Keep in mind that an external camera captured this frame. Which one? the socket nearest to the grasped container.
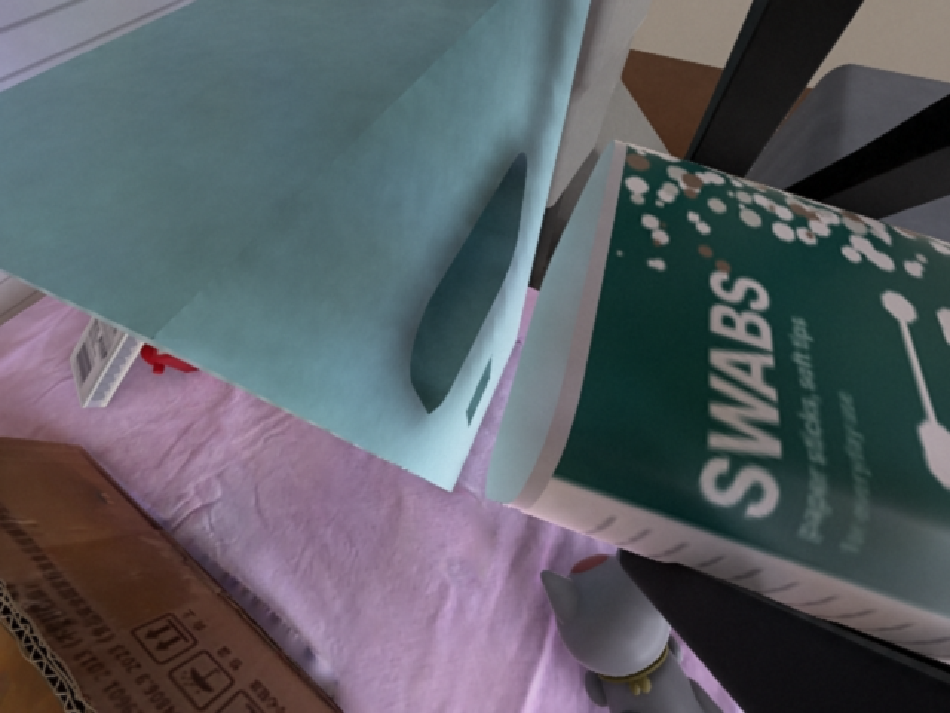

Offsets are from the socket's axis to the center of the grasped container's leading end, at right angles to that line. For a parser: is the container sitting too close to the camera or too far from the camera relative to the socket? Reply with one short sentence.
It is too close to the camera.

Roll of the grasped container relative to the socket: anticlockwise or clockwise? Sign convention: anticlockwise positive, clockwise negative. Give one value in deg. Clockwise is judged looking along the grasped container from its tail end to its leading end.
1.0

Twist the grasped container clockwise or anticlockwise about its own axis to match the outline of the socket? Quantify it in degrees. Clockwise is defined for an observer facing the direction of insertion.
clockwise, 1.0°

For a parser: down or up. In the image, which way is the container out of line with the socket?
down

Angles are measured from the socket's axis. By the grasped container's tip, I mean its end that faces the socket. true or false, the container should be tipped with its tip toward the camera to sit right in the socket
false

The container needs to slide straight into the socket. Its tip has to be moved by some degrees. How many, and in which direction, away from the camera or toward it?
8.9 degrees, away from the camera.

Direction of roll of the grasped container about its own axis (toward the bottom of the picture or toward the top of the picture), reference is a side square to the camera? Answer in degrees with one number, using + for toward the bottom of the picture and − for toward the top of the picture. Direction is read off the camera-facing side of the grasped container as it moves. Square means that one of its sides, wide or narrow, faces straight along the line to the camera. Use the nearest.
-33.3
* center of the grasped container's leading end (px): (543,322)
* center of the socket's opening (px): (479,287)
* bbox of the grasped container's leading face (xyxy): [486, 141, 614, 503]
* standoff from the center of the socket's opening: 18.2 mm
